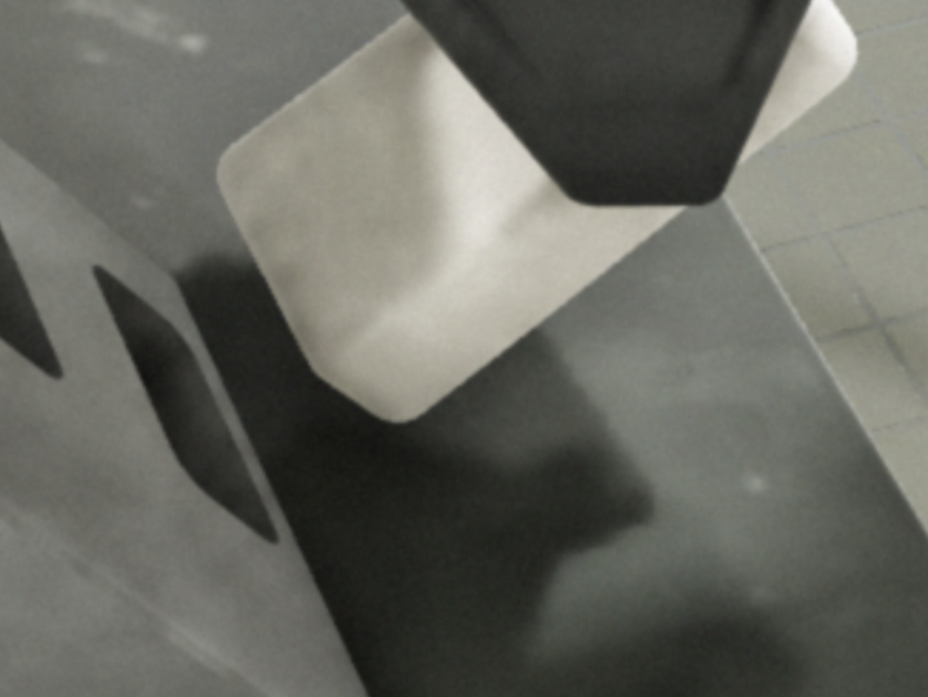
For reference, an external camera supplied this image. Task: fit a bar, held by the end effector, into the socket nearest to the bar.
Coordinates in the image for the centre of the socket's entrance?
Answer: (185,403)

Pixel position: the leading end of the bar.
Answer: (292,302)

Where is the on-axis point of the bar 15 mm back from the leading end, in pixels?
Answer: (439,187)

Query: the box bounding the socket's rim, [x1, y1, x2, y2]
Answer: [84, 252, 288, 557]

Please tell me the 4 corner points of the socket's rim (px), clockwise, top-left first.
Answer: (84,252), (185,333), (288,557), (184,478)

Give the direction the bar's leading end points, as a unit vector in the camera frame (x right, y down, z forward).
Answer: [-0.76, 0.60, 0.24]

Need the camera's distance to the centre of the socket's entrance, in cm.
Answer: 35.1 cm

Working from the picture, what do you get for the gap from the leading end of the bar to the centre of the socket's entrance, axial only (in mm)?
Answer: 11.5

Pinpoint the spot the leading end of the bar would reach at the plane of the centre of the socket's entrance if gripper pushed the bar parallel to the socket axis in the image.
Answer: (182,388)

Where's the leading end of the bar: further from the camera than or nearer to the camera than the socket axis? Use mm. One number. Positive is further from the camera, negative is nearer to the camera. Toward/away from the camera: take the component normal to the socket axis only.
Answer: 2.3

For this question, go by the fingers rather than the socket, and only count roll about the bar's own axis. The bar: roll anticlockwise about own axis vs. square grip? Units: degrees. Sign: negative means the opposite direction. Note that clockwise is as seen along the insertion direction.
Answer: 9

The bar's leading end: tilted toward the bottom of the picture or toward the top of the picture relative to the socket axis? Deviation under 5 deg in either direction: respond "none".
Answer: none

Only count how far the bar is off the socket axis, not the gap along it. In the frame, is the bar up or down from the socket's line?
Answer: It's up from the line in the frame.

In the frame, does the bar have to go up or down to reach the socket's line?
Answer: It has to go down in the frame.
